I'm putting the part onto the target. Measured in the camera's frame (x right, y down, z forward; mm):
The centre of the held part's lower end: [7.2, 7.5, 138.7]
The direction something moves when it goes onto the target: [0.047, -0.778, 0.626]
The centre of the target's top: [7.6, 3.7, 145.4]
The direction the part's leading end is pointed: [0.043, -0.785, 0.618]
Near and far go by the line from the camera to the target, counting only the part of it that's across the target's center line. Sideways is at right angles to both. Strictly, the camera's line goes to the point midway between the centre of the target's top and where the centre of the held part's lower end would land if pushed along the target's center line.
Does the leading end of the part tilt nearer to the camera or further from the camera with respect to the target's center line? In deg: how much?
nearer, 1°
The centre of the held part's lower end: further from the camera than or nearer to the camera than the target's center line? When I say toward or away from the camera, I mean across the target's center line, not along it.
nearer
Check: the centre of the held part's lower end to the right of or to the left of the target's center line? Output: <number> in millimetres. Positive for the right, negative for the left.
0.1
